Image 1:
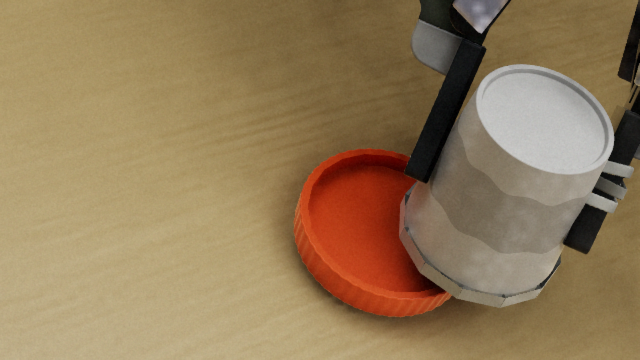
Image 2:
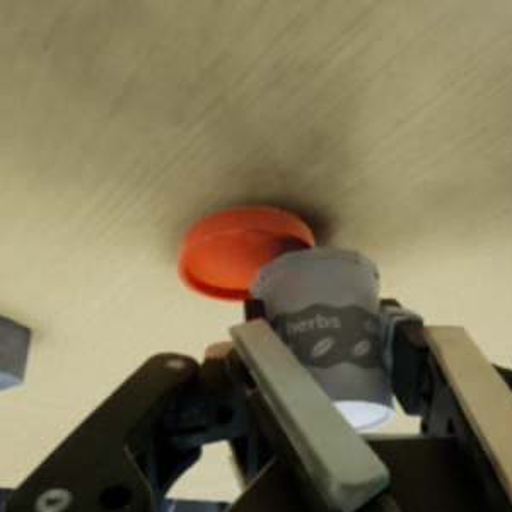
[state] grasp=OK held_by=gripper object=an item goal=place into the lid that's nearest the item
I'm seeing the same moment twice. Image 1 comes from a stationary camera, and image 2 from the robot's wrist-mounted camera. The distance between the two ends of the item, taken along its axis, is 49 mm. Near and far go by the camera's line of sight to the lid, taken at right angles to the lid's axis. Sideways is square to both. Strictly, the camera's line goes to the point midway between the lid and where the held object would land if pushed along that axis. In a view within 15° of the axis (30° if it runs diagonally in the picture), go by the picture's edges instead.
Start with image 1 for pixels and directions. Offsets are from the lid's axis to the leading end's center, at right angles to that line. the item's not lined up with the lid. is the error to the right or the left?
to the right
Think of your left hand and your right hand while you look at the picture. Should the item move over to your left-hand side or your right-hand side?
It should move over to the left-hand side.
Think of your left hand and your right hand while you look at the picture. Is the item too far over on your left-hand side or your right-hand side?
It's too far over on the right-hand side.
